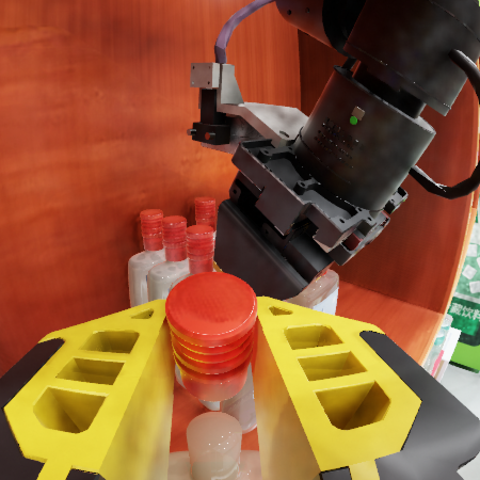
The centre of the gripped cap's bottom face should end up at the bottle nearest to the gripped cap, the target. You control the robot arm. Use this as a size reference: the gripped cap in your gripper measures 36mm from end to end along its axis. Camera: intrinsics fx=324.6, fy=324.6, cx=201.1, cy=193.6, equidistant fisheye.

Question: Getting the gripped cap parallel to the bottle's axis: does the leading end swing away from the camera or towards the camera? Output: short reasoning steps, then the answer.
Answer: If it were straight, the gripped cap would be seen about 44° from end-on
It's seen about 29° from end-on
Its top leans 44 - 29 = 15° towards the camera, so its leading end points away from the camera
Answer: towards

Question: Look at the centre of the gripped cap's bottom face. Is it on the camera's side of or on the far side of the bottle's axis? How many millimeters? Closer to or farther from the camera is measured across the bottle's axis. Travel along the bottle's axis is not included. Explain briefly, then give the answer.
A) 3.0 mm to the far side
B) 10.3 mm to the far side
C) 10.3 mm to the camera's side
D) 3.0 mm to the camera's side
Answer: Leading end at (214, 374), bottle at (214, 431)
Gap along the axis ≈ 19.0 mm
Pushed straight on, it lands at (214, 409)
Its miss has a component of 22.5 px away from the camera
Scale that way ≈ 2.19 px/mm
Offset = 22.5 / 2.19 = 10.3 mm
Answer: B
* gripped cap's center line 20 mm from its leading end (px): (212, 339)
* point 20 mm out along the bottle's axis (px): (213, 395)
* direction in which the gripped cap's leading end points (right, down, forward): [0.05, 0.87, 0.48]
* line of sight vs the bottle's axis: 34 degrees
